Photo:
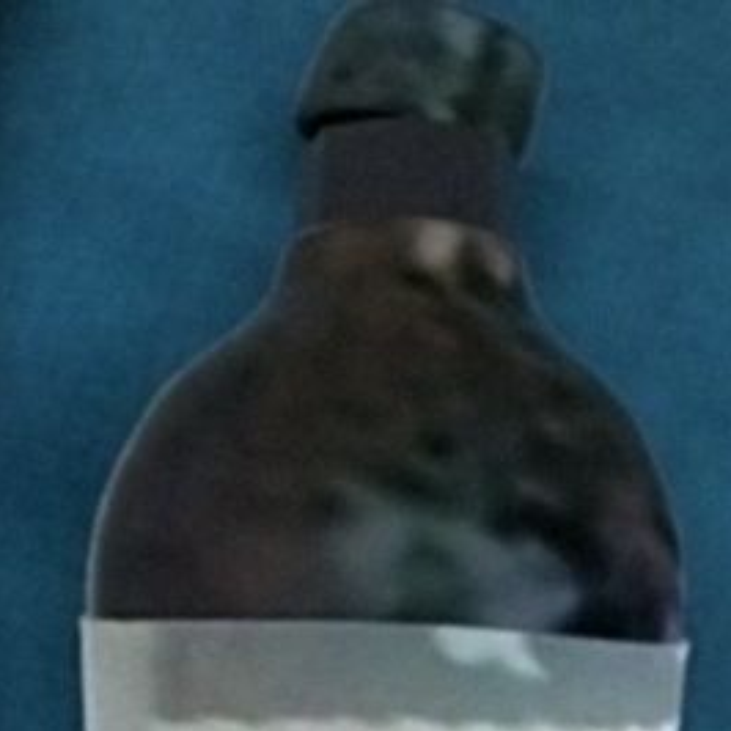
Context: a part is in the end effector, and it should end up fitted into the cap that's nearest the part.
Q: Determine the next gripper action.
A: Swing the part's back end 13° left and 4° farther from the camera, pivoting on its leading end. Shift the part 0.9 mm left and 13.7 mm farther from the camera. Then slide it straight in.
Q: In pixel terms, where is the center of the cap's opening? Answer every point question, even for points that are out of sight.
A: (403, 149)
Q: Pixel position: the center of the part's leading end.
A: (409, 156)
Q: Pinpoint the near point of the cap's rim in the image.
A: (414, 116)
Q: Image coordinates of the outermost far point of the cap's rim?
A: (393, 177)
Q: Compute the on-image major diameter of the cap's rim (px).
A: 204 px
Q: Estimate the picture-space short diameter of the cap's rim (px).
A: 63 px
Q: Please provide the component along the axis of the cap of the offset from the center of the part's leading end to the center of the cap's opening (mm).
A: 5.9 mm
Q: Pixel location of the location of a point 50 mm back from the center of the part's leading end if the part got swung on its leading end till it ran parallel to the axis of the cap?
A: (283, 560)
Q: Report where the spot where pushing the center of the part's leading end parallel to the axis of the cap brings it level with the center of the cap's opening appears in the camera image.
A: (424, 114)
